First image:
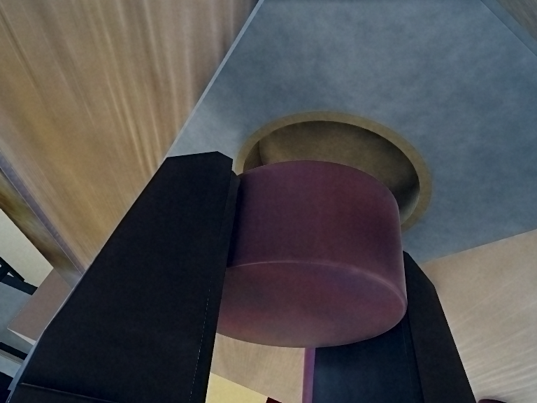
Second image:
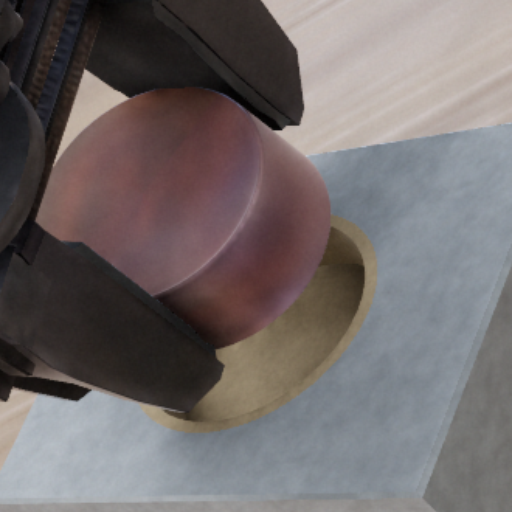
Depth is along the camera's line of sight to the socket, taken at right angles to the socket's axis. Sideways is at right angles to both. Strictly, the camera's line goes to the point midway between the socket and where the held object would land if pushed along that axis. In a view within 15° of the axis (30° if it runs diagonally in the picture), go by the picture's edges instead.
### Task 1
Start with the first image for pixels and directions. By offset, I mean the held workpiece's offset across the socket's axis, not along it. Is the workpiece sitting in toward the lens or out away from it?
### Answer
in
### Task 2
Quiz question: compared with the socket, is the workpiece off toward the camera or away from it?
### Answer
Toward it
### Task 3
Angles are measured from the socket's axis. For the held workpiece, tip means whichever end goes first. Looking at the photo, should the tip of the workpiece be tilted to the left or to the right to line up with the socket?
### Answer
To the right.
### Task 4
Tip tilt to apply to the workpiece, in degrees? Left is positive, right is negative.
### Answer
-14°
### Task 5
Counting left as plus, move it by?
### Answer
-2.8 mm
